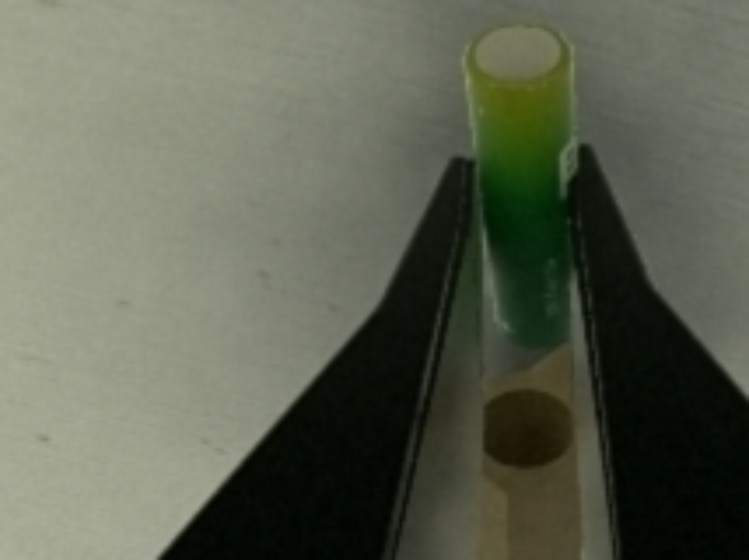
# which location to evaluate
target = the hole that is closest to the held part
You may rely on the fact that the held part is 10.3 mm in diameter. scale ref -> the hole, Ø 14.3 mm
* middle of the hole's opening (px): (525, 427)
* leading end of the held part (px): (537, 322)
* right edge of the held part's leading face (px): (576, 321)
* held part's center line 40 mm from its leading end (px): (520, 86)
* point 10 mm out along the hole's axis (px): (525, 382)
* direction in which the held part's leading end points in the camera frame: [0.12, 0.59, 0.80]
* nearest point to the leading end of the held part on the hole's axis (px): (525, 313)
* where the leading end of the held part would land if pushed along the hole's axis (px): (535, 436)
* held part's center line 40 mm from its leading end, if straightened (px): (538, 46)

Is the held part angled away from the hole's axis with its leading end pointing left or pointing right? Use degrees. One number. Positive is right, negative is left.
+3

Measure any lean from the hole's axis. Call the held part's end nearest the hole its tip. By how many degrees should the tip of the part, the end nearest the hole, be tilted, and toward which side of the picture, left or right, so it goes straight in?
3° to the left

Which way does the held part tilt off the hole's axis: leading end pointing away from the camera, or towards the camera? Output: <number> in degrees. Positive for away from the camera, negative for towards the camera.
+9

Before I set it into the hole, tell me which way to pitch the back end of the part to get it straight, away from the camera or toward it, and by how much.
Away from the camera by 9°

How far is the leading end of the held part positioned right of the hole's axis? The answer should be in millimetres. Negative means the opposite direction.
+1.4

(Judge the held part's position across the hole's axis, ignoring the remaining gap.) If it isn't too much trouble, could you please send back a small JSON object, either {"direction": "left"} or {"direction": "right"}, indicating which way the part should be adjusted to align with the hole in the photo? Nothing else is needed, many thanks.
{"direction": "left"}

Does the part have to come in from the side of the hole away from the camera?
No
